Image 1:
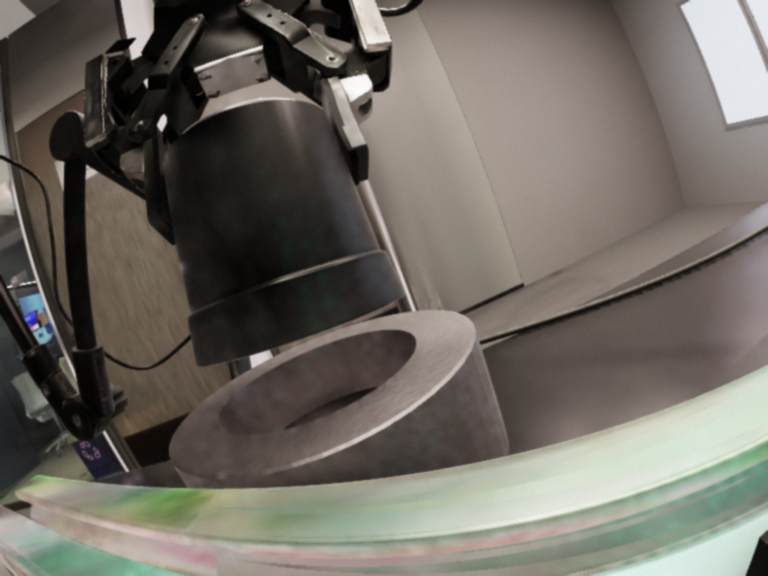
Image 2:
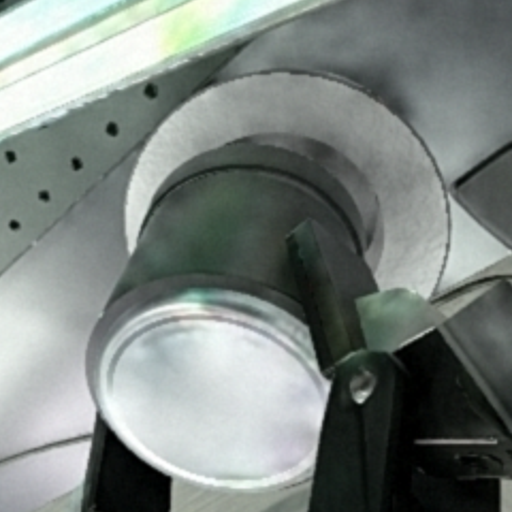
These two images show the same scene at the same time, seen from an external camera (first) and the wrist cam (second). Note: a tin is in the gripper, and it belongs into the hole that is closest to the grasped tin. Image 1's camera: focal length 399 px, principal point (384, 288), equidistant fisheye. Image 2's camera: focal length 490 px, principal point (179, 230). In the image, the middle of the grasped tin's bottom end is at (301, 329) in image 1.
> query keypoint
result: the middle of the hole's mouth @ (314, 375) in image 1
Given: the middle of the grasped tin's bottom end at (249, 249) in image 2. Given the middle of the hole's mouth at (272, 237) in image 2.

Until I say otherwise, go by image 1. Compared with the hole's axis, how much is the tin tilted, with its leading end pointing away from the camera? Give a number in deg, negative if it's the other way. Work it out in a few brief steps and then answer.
Leading end at (301, 329)
50 mm back along its center line: (257, 192)
If it were straight, that would be at (247, 192)
The difference has a component of 2.9 px away from the camera
At about 0.52 px/mm, that's 2.9 / 0.52 = 5.6 mm
Its back end leans asin(5.6 / 50) = 6° that way, so its leading end points towards the camera
So: -6

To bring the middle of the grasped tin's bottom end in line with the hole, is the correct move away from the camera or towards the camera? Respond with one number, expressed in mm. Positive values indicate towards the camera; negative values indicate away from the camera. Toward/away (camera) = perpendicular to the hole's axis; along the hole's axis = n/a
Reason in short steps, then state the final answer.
Image 1: leading end at (301, 329), hole at (314, 375)
Image 2: leading end at (249, 249), hole at (272, 237)
Let g be the gap along the axis, d the offset away from image 1's camera, and s the offset to the right in image 1
s ≈ 2.3 mm
In image 1 it looks 16.1 mm out along the axis: 0.96 g + 0.29 d = 16.1
In image 2 it looks -6.2 mm across the axis (right is positive): 0.91 d - 0.42 s = -6.2
Solving: g = 18.5 mm, d = -5.8 mm
So: -5.8

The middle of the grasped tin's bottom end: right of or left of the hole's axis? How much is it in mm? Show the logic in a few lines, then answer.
Leading end at (301, 329), hole at (314, 375)
Gap along the axis ≈ 18.6 mm
Pushed straight in, it lands at (322, 377)
Its miss has a component of 6.4 px right
Scale that way ≈ 2.76 px/mm
Offset = 6.4 / 2.76 = 2.3 mm
So: right, 2.3 mm
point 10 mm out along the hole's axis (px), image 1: (303, 350)
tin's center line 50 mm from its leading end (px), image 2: (230, 342)
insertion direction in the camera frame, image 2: [0.27, -0.32, 0.91]
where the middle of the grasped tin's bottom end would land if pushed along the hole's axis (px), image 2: (256, 232)
